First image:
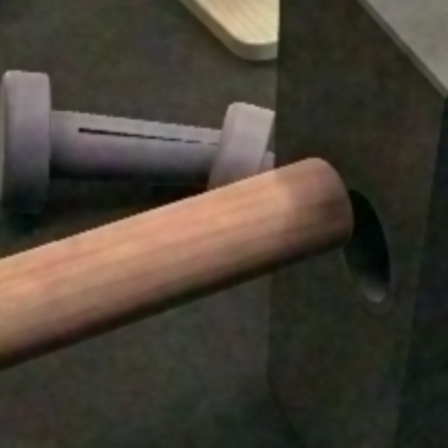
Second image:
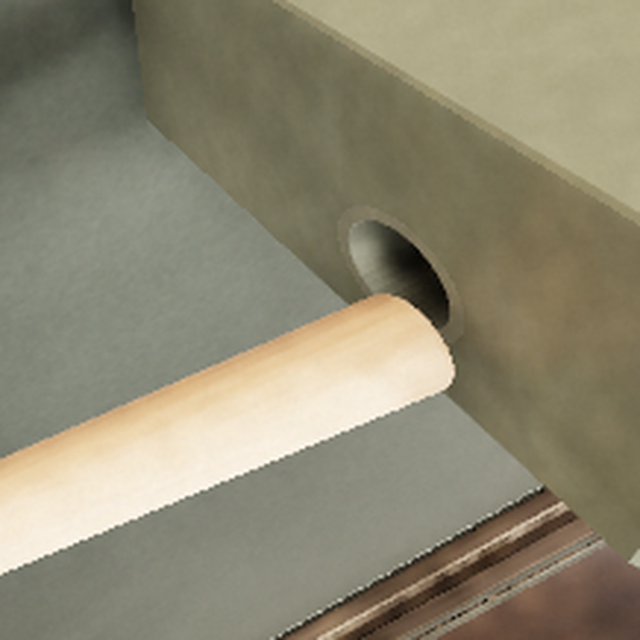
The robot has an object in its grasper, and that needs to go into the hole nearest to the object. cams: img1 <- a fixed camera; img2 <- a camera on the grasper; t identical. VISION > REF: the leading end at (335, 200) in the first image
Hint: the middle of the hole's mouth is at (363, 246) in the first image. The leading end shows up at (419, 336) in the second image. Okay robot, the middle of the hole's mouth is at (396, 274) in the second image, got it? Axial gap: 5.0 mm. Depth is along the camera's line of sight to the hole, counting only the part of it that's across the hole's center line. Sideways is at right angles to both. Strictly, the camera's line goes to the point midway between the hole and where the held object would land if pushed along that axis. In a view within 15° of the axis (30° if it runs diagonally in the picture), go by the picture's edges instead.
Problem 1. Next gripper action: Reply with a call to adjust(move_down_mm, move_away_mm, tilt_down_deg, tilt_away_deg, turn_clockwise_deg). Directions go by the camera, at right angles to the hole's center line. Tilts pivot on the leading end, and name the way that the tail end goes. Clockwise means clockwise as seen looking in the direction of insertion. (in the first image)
adjust(7.6, 5.8, -5, 1, 0)
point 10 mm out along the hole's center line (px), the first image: (303, 261)
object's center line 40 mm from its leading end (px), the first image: (73, 290)
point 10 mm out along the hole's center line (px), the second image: (329, 305)
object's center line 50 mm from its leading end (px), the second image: (66, 487)
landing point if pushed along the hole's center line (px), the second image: (455, 319)
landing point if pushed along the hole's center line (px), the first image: (365, 192)
